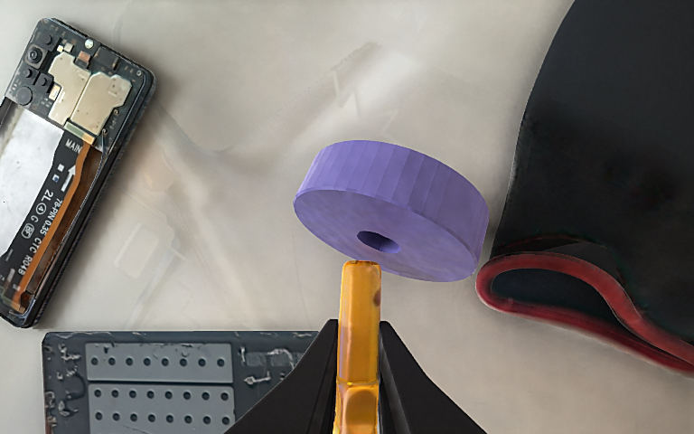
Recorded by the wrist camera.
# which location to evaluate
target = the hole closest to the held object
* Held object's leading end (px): (362, 260)
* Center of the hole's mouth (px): (378, 242)
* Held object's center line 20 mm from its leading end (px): (359, 325)
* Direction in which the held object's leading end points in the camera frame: [0.05, -0.99, 0.16]
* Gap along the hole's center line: 3 mm
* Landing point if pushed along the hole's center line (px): (365, 251)

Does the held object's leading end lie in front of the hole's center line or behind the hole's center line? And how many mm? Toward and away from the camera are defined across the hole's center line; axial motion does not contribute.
Behind, 12 mm

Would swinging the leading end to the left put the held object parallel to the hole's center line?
No

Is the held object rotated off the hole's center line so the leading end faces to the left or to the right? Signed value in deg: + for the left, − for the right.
19

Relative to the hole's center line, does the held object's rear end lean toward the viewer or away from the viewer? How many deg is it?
Away, 14 degrees
